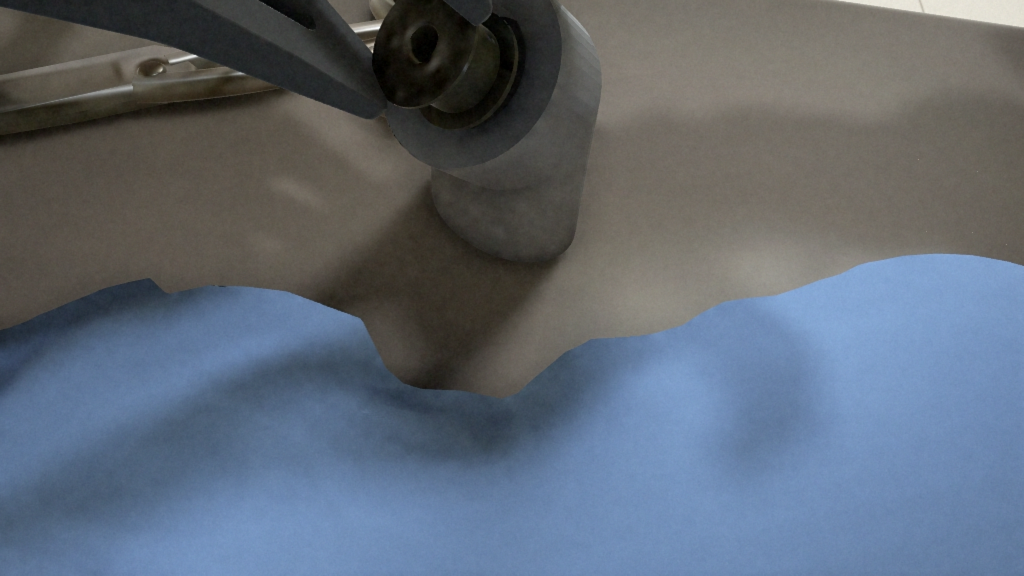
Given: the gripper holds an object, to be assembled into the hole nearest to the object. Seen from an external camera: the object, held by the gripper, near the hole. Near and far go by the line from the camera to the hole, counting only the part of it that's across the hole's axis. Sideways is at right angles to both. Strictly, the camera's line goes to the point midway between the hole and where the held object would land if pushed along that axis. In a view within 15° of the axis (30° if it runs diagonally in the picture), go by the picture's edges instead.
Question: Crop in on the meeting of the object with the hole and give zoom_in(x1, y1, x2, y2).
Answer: zoom_in(330, 0, 610, 280)
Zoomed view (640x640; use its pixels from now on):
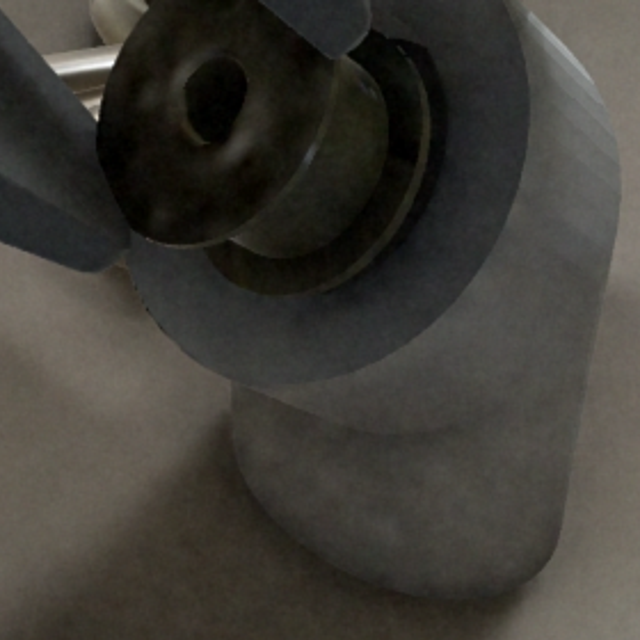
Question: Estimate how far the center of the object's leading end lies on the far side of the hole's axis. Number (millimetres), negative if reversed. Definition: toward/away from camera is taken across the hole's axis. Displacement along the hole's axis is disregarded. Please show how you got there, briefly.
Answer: Leading end at (310, 163), hole at (310, 149)
Gap along the axis ≈ 2.5 mm
Pushed straight in, it lands at (328, 174)
Its miss has a component of 27.7 px towards the camera
Scale that way ≈ 11.3 px/mm
Offset = 27.7 / 11.3 = 2.5 mm
Answer: -2.5
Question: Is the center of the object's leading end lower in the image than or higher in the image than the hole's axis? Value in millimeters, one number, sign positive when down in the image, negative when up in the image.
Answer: 0.8
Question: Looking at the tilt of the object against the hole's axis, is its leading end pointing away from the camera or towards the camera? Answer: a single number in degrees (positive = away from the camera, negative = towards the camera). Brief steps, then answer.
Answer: If it were straight, the object would be seen about 36° from end-on
It's seen about 44° from end-on
Its rear end leans 44 - 36 = 8° away from the camera, so its leading end points towards the camera
Answer: -8
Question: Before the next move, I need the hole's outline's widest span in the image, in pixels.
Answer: 309
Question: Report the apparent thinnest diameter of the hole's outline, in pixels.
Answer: 249
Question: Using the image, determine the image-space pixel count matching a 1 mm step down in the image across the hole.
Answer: 13.9
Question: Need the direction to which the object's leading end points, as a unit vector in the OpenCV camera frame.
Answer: [0.54, 0.16, 0.82]
